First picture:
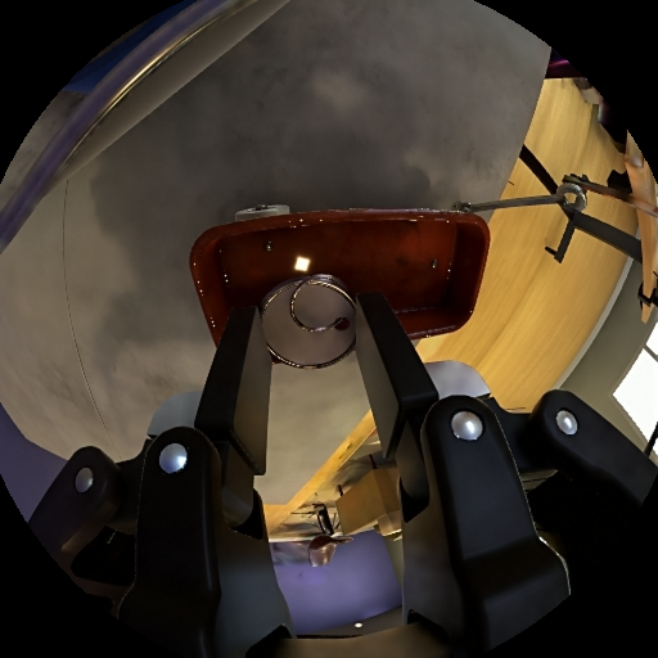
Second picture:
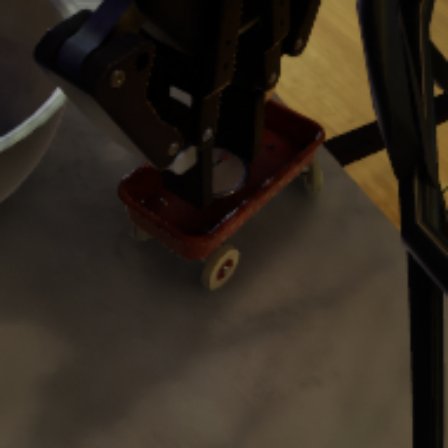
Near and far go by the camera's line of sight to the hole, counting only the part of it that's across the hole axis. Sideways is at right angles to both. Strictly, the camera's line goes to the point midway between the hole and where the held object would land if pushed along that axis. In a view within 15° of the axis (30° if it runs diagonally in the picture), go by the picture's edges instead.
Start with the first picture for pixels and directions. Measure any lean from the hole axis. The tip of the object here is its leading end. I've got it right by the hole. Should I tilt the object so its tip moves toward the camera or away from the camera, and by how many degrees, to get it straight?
Tip toward the camera, 3°

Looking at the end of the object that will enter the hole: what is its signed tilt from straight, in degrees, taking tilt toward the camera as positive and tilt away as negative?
-3°

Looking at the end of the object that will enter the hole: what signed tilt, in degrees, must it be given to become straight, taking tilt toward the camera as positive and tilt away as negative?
3°

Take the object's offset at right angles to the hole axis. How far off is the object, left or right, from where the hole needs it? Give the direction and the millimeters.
18.2 mm left

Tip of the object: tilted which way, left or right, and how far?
5° to the right
